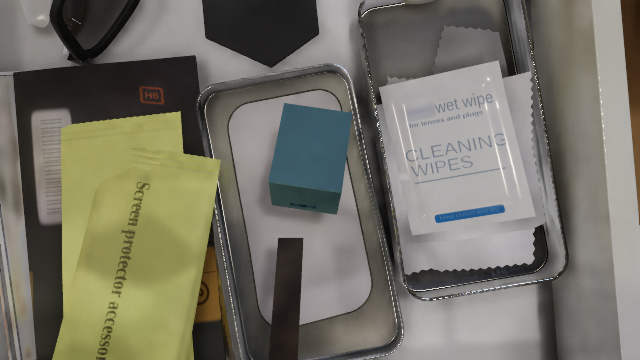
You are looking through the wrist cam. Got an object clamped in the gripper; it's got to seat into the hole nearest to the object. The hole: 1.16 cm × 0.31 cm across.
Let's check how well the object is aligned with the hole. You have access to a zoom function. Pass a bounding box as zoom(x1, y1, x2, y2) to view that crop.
zoom(180, 150, 360, 330)
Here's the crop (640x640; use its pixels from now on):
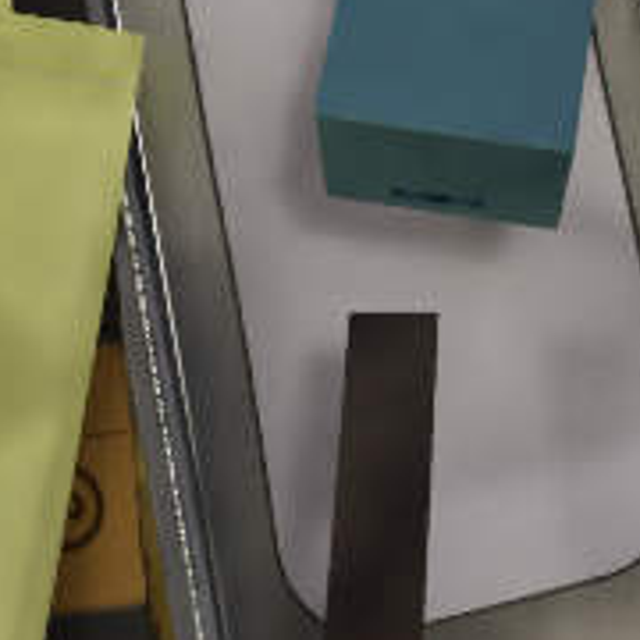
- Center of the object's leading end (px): (394, 312)
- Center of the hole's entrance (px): (438, 198)
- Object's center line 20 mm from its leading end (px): (384, 484)
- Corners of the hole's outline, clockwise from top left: (392, 187), (485, 201), (484, 209), (392, 196)
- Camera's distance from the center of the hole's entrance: 21.7 cm
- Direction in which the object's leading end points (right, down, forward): [0.03, -0.91, 0.40]
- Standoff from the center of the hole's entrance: 17.0 mm
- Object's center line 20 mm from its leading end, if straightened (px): (364, 482)
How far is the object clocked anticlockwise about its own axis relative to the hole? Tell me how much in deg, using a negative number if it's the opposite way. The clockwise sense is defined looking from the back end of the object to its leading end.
-2.7
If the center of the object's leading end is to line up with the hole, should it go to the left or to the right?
Right
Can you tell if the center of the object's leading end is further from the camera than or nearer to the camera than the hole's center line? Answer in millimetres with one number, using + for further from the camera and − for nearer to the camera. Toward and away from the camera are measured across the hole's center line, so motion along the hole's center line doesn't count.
-5.7
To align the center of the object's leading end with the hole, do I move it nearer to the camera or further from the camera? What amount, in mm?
5.7 mm further
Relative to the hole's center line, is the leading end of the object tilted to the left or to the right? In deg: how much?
6.4° left
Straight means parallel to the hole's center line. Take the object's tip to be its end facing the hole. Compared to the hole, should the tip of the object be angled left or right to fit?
Right.
